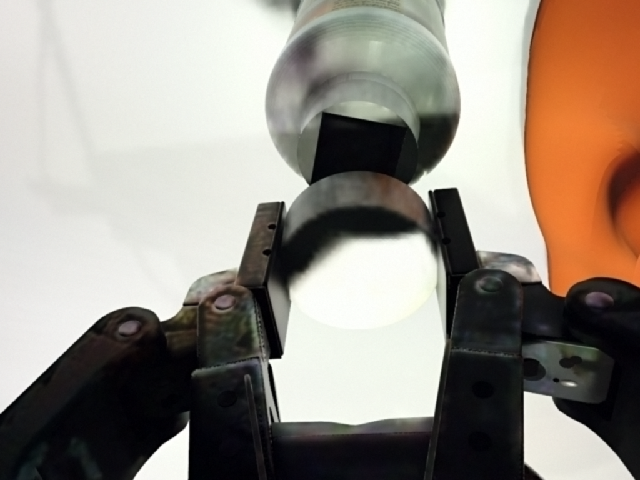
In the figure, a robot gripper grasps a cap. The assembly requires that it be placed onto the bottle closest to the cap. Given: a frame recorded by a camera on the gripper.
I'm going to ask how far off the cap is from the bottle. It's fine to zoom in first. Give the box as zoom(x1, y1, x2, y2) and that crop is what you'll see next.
zoom(210, 50, 520, 360)
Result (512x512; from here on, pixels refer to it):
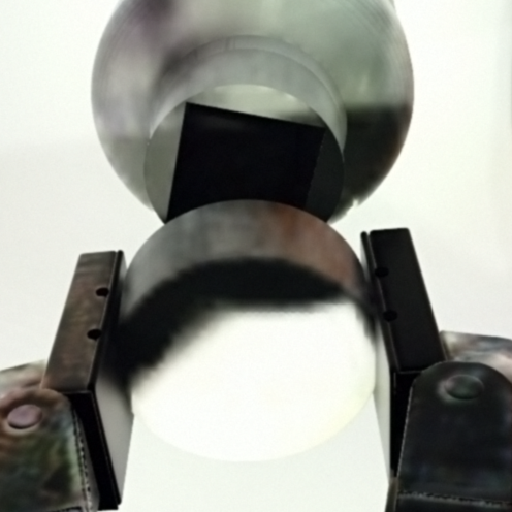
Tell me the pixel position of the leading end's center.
(244, 306)
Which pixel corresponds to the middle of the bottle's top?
(242, 177)
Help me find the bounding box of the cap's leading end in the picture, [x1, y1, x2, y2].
[121, 200, 368, 398]
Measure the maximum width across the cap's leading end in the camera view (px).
247 px
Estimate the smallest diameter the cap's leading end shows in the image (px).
197 px
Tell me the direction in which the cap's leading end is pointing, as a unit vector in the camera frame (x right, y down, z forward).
[0.03, -0.60, 0.80]
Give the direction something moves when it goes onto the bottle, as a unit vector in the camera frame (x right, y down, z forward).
[0.10, -0.62, 0.78]
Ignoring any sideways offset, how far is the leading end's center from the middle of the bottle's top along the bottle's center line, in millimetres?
8 mm
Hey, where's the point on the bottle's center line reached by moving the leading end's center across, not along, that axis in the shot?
(240, 206)
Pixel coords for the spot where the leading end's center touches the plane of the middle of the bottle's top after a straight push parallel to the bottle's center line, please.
(246, 276)
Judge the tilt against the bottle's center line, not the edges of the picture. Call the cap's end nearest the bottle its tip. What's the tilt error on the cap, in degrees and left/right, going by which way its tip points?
4° left
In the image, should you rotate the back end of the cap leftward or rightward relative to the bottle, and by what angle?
Leftward, 4°
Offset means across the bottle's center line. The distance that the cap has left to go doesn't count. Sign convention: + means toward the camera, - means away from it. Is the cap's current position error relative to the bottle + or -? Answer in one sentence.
The error is -.
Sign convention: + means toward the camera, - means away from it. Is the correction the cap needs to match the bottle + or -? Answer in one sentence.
The correction is +.
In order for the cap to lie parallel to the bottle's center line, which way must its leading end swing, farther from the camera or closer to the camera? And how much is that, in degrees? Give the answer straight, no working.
closer, 1°
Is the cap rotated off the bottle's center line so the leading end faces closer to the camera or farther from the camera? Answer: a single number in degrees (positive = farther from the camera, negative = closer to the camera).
+1
